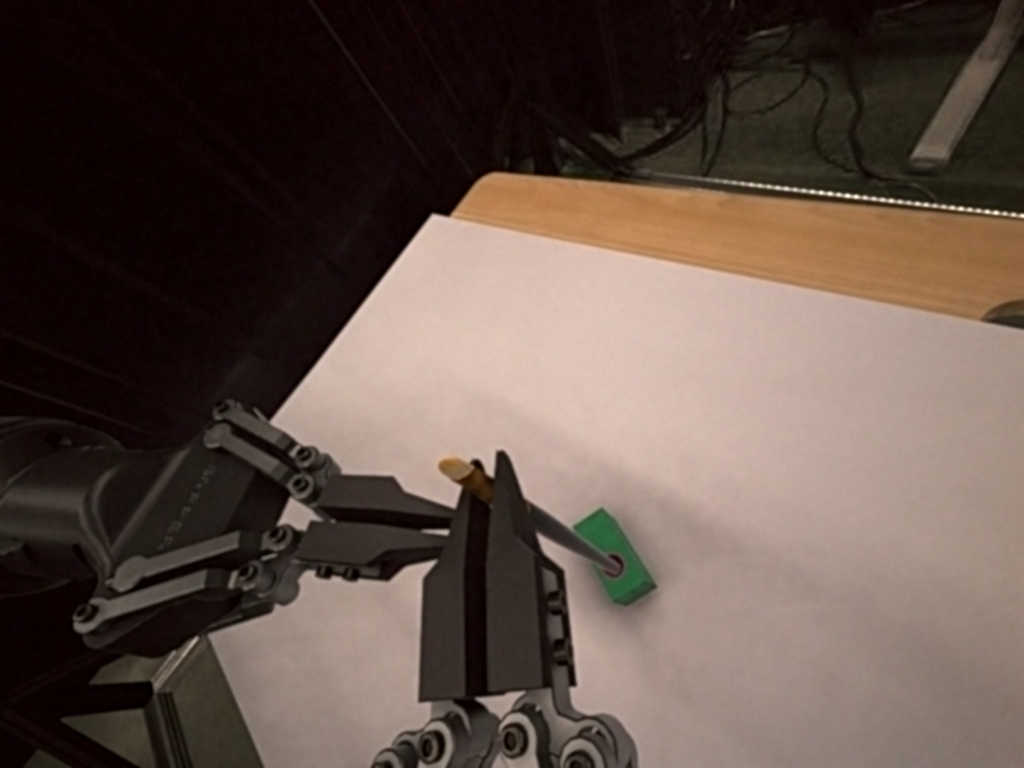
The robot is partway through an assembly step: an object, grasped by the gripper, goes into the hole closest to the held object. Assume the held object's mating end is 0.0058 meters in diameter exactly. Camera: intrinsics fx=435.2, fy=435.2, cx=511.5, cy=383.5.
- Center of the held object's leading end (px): (615, 569)
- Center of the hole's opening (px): (612, 565)
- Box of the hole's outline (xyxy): [602, 554, 623, 576]
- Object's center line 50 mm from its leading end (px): (581, 547)
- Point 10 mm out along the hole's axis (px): (608, 563)
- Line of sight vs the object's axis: 18.3°
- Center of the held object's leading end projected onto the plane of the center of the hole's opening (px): (626, 574)
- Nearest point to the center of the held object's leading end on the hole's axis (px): (601, 559)
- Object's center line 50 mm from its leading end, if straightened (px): (586, 553)
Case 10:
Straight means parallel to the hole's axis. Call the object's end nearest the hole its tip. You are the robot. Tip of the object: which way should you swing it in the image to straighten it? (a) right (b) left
b
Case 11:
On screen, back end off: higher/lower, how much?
Higher, 2.7°
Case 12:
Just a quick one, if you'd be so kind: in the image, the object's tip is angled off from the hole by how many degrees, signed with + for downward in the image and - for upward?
+2.7°
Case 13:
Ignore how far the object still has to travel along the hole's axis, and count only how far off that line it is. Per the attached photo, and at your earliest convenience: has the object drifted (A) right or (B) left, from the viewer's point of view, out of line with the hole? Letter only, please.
A
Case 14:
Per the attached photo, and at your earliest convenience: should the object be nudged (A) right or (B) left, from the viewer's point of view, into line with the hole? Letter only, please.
B
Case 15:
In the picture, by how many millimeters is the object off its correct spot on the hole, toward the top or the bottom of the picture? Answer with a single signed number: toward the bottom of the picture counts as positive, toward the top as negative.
+5.1 mm
